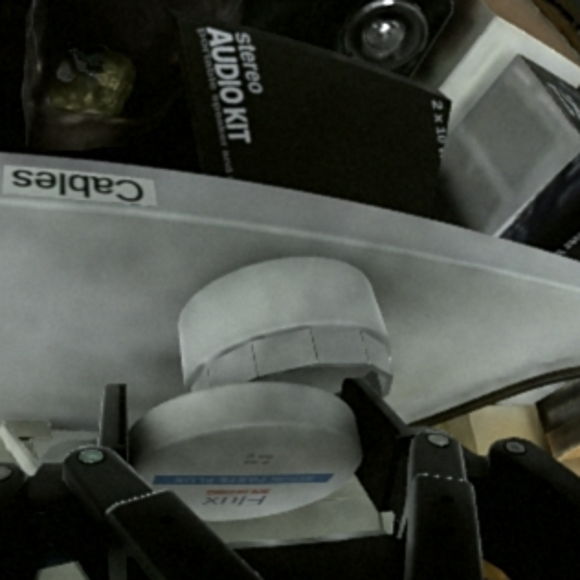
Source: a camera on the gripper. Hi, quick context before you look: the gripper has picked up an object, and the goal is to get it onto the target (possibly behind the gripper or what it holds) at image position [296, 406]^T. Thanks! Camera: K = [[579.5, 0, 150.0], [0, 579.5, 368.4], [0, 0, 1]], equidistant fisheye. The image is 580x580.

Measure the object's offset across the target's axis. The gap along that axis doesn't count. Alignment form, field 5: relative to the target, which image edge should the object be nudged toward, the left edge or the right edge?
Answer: Right edge

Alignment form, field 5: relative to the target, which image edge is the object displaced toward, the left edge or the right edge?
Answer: Left edge

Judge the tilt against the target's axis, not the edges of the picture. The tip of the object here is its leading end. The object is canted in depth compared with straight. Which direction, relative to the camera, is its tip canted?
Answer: Away from the camera
